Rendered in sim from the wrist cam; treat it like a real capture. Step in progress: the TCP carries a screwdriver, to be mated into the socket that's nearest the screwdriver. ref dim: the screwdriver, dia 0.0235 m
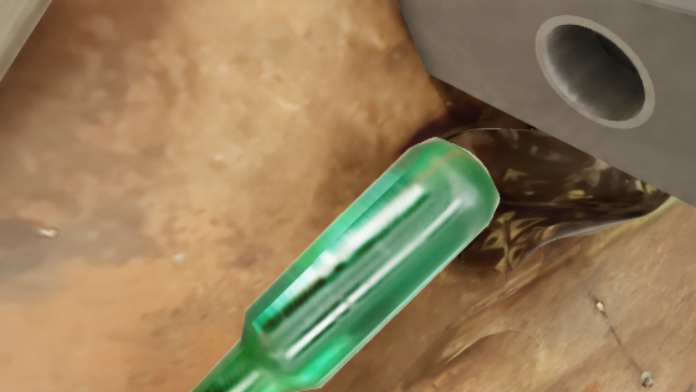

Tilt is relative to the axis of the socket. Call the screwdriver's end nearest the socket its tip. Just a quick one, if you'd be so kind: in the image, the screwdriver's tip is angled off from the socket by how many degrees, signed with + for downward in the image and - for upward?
-2.3°
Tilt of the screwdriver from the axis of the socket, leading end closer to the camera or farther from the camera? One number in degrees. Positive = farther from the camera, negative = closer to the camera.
-1.5
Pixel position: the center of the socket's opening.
(590, 74)
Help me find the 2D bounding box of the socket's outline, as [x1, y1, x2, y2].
[542, 24, 644, 121]
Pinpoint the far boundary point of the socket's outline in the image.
(566, 95)
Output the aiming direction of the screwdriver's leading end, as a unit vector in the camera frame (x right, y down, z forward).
[0.72, -0.70, 0.03]
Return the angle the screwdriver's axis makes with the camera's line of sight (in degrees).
72.6
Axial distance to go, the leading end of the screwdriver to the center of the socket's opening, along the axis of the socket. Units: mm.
32.2 mm
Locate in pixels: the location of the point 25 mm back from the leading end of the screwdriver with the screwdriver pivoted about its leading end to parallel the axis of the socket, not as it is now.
(388, 238)
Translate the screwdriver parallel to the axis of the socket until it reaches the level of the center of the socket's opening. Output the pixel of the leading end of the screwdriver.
(580, 65)
